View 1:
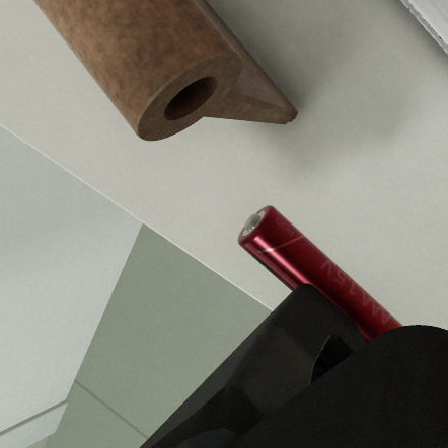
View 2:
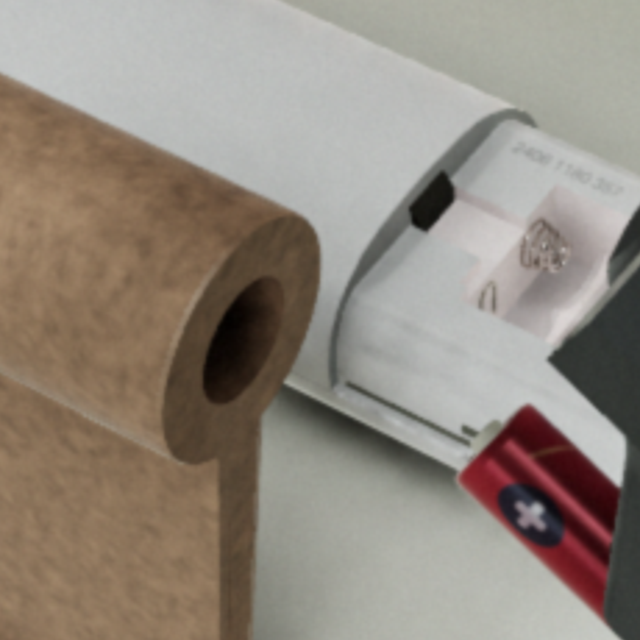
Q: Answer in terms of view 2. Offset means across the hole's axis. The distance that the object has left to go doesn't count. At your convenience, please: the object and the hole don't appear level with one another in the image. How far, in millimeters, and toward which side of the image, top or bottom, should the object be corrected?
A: Toward the bottom, 2.2 mm

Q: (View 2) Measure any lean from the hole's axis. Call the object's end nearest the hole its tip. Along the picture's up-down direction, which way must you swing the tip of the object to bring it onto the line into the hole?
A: Downward

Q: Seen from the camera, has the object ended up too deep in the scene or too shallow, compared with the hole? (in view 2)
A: Too shallow

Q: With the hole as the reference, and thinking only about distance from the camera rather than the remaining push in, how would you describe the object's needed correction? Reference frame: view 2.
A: Further from the camera

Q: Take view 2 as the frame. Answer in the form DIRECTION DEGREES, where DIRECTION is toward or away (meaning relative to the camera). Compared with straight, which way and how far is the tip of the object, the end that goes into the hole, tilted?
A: toward 22
